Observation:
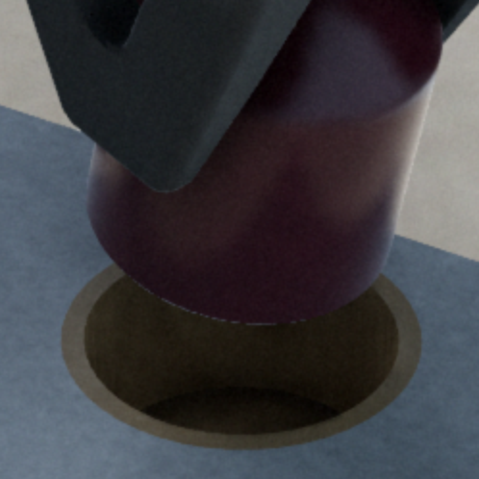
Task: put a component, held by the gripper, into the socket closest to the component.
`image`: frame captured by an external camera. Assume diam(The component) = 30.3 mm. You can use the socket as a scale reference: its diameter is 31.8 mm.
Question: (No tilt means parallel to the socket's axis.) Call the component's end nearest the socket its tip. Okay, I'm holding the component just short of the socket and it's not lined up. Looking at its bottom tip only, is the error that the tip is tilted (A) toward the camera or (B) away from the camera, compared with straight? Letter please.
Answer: B
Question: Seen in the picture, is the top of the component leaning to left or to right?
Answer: right
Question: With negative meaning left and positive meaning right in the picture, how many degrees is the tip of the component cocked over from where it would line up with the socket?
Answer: -9°
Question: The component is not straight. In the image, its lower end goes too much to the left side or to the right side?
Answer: left
